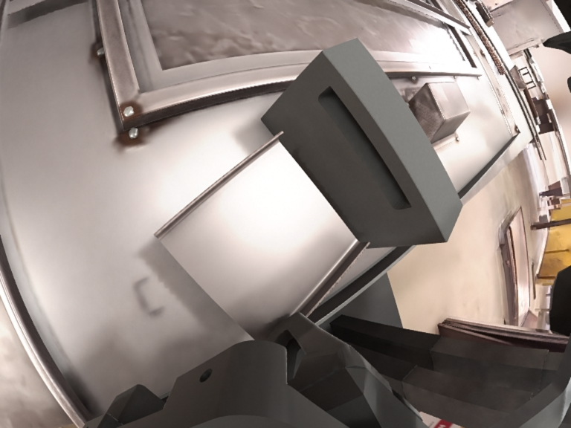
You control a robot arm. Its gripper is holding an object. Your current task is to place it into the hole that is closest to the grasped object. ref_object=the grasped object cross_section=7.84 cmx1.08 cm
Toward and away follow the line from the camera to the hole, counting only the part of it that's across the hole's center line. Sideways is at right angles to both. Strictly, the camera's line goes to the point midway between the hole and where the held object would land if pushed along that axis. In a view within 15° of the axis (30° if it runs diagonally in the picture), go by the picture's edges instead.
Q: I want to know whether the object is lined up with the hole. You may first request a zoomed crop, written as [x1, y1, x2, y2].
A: [140, 40, 490, 390]
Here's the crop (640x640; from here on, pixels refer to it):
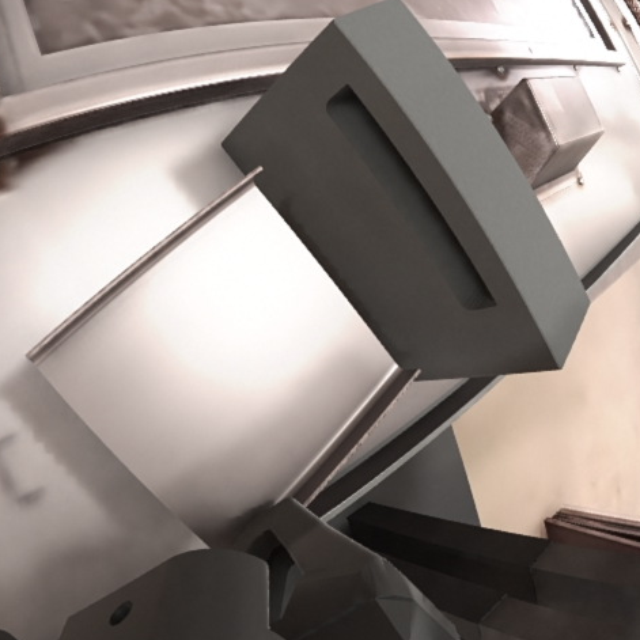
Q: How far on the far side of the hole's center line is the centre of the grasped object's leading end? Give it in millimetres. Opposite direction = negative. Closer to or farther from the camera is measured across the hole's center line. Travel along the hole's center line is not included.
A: 16.0
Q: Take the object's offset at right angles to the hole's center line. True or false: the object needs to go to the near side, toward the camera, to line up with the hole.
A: True
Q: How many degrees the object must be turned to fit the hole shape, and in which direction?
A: 1.8° clockwise
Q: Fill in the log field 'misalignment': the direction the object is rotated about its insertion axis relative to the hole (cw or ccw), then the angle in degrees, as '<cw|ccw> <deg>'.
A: ccw 1.8
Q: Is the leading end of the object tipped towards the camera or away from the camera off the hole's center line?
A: towards
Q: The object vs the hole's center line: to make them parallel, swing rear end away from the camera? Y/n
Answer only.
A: no
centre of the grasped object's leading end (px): (337, 275)
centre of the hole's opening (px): (414, 204)
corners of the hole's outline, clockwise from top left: (321, 106), (347, 83), (497, 305), (465, 312)
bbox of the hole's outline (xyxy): [321, 83, 497, 312]
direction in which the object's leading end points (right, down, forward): [0.68, -0.64, 0.36]
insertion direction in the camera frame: [0.66, -0.62, 0.43]
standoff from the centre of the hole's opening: 28.4 mm
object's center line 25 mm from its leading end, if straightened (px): (283, 328)
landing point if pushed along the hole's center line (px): (387, 226)
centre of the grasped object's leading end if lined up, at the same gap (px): (363, 254)
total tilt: 4.4°
